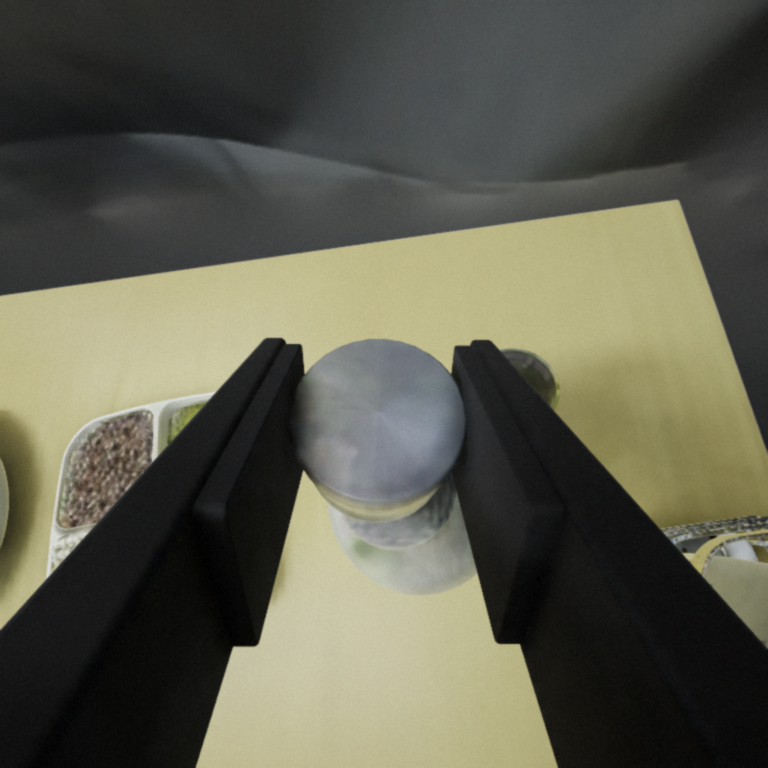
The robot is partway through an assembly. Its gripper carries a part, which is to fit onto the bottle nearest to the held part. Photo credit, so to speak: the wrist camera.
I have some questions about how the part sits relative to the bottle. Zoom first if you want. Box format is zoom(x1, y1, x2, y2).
zoom(240, 260, 580, 600)
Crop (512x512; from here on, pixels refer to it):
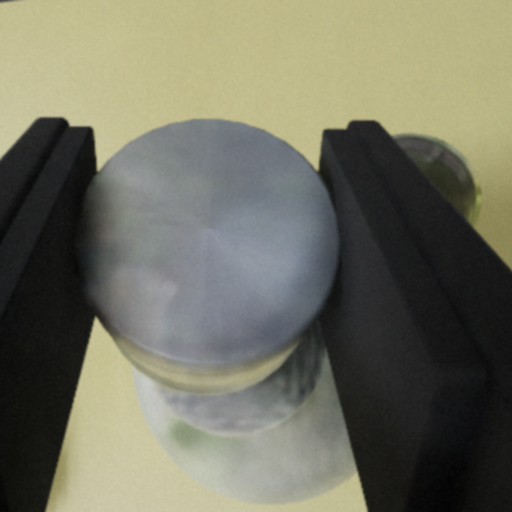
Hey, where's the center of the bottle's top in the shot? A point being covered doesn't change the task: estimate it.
(231, 335)
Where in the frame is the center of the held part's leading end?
(207, 287)
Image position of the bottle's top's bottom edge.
(232, 437)
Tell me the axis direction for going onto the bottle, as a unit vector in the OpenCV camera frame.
[0.16, 0.31, 0.94]
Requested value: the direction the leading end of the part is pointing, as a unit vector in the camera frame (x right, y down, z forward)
[-0.02, 0.43, 0.90]
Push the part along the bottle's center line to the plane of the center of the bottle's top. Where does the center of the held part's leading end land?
(213, 293)
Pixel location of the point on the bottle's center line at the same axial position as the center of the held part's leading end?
(225, 332)
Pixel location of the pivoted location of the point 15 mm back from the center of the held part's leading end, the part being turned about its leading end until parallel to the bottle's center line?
(184, 267)
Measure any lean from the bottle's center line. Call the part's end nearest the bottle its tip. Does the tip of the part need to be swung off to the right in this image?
Yes.
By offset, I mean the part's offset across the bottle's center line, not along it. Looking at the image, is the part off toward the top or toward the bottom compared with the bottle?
It's off toward the top of the image.
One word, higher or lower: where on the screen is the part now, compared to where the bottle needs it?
higher
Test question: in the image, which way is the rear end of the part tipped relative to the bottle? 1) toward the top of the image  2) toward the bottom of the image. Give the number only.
1
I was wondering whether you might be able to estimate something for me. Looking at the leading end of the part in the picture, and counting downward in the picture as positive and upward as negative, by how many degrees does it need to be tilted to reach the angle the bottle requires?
-7°
